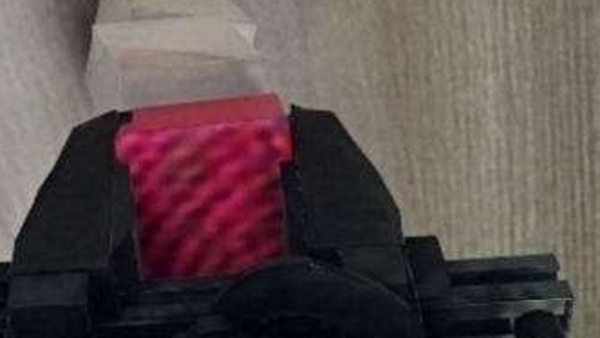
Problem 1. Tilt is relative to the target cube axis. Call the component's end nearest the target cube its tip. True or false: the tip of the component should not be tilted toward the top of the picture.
False
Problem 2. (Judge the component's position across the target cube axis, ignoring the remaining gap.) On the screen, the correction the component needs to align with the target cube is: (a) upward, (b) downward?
(a) upward
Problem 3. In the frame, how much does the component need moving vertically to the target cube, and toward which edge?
3.2 mm, toward the top edge
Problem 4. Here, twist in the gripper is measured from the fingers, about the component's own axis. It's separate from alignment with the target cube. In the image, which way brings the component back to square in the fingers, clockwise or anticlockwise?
clockwise
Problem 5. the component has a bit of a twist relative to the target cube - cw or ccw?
ccw
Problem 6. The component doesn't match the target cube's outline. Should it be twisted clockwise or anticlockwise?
clockwise
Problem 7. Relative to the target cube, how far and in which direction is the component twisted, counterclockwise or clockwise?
It's twisted 6° counterclockwise.
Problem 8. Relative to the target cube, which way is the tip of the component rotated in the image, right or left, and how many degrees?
Right, 17 degrees
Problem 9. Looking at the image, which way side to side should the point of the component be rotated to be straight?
Left
